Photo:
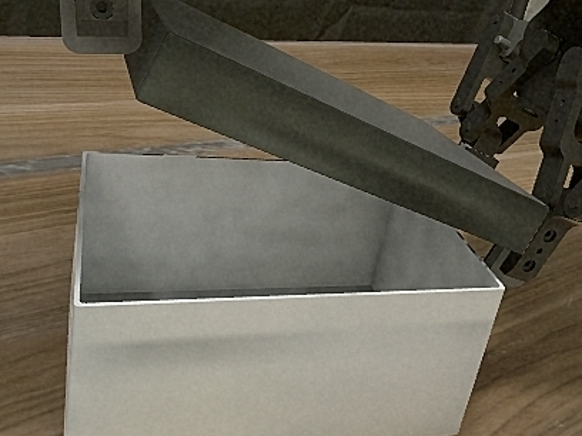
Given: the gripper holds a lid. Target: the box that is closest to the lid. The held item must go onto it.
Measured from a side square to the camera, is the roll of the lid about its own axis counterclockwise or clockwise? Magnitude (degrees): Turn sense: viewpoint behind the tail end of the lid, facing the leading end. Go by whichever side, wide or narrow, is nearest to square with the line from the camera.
Counterclockwise, 25°
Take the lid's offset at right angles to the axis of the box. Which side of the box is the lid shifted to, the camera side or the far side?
The far side, 8.3 mm.
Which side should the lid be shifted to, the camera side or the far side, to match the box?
The camera side, 8.3 mm.
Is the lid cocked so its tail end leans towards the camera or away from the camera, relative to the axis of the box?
Away
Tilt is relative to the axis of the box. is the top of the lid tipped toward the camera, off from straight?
no
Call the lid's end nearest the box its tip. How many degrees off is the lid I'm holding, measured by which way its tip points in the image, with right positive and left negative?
-16°
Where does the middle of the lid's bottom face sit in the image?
[313, 137]
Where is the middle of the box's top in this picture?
[284, 216]
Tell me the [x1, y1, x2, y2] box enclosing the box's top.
[73, 149, 507, 307]
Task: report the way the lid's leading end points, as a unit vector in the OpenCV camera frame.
[-0.47, 0.87, 0.13]
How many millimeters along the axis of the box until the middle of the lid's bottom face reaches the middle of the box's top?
34.4 mm
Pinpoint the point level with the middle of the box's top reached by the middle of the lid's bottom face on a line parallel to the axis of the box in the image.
[298, 209]
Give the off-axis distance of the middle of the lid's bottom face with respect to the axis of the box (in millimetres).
9.9 mm
